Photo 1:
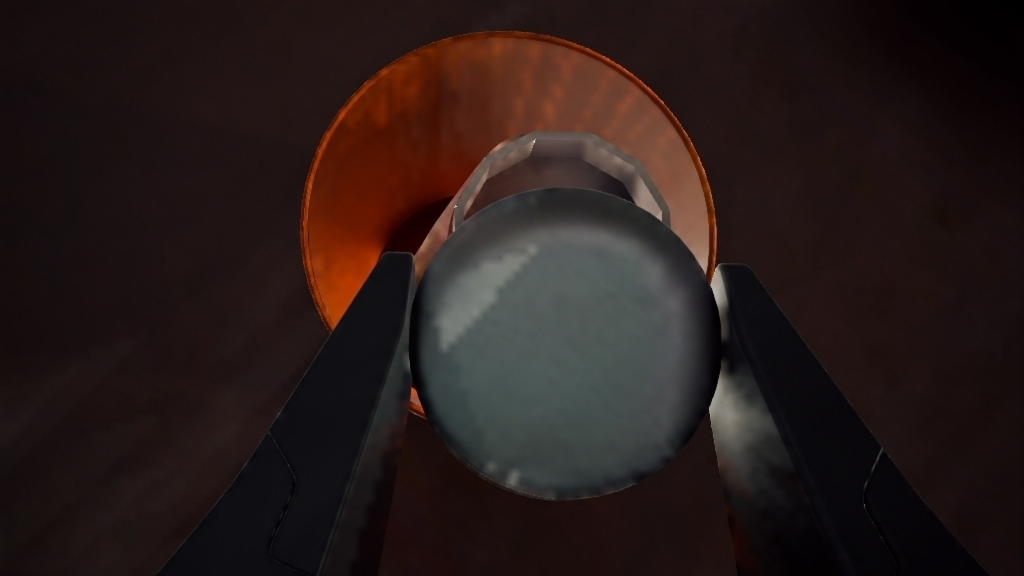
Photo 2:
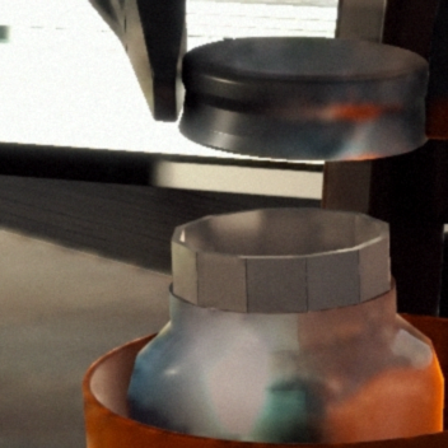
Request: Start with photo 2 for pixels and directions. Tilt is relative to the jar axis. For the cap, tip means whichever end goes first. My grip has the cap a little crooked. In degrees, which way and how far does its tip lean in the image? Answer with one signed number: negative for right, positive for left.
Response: 4°
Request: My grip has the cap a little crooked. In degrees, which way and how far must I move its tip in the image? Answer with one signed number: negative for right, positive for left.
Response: -4°
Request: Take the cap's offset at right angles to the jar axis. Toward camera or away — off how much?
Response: 19.7 mm away from the camera.
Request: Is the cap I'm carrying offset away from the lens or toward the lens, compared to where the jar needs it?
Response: It's offset away from the lens.
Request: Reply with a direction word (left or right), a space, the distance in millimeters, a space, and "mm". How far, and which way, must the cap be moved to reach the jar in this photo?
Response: left 4.1 mm
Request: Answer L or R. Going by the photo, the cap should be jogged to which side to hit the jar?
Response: L
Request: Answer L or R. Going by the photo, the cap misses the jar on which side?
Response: R
